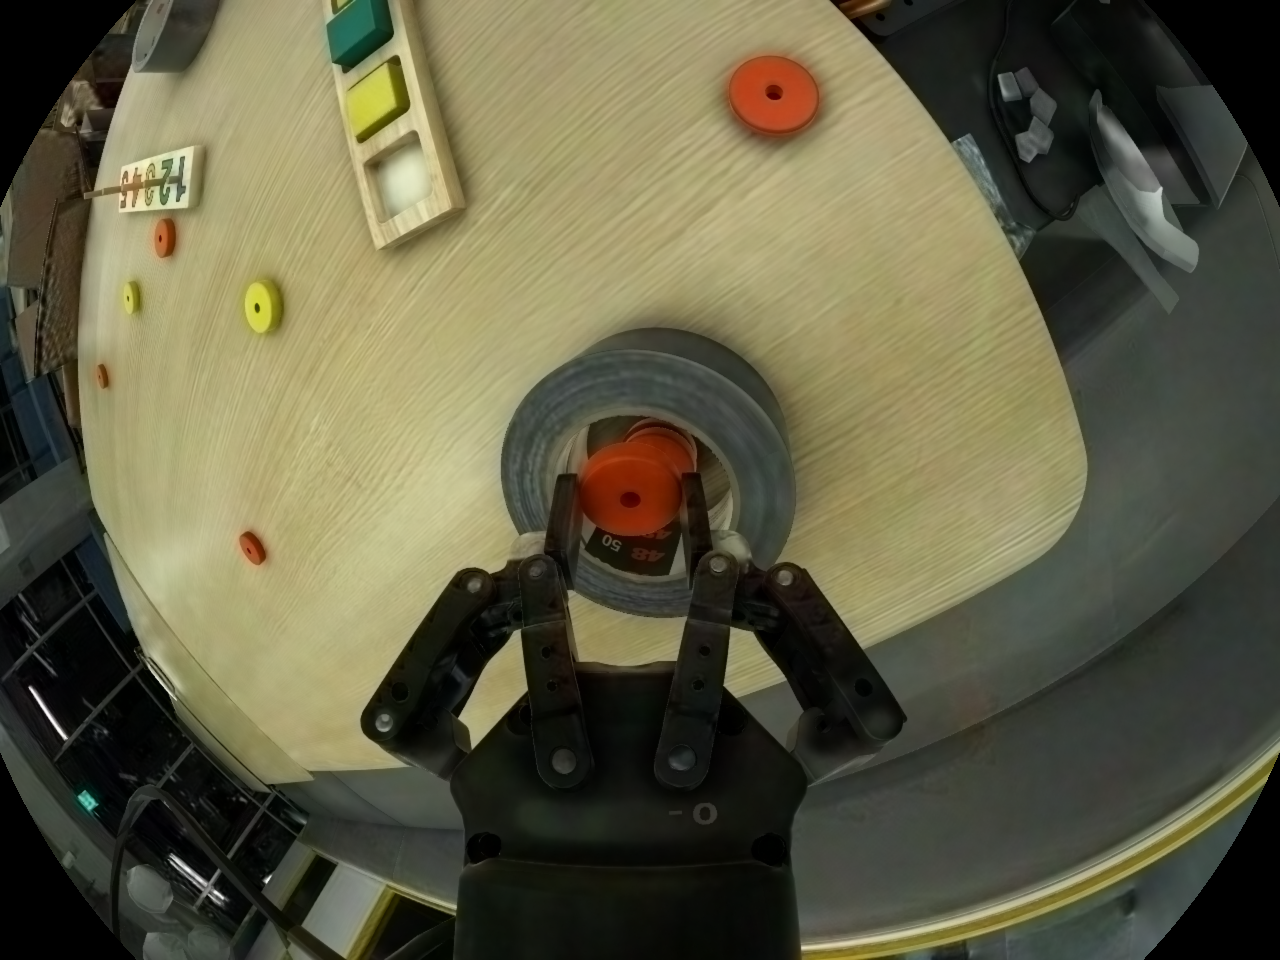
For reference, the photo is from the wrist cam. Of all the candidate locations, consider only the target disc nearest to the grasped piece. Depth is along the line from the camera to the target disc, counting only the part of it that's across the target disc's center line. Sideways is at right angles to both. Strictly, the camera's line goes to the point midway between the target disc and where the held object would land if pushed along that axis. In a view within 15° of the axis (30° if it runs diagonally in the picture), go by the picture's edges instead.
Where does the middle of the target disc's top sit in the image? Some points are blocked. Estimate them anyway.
[654, 471]
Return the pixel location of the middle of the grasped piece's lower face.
[630, 482]
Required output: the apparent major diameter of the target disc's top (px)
79
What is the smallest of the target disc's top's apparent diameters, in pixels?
69
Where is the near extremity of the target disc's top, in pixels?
[670, 438]
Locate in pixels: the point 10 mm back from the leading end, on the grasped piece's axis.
[630, 499]
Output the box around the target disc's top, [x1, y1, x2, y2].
[616, 434, 693, 505]
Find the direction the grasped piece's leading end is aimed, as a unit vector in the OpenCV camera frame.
[-0.01, -0.60, 0.80]
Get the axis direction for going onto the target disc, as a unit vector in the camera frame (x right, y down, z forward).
[0.22, -0.45, 0.87]
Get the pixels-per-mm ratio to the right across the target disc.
2.2
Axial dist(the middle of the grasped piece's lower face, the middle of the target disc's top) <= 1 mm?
no
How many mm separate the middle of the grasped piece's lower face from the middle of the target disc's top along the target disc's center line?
40.1 mm
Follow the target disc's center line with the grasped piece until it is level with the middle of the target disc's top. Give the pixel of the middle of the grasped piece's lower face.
[652, 441]
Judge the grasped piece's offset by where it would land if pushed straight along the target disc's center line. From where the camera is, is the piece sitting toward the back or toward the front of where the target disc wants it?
front
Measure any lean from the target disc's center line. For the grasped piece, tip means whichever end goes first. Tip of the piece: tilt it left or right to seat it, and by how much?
Right by 16°
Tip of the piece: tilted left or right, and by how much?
Left by 16°
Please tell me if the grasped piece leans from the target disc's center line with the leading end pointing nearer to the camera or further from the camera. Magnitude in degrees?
4 degrees nearer
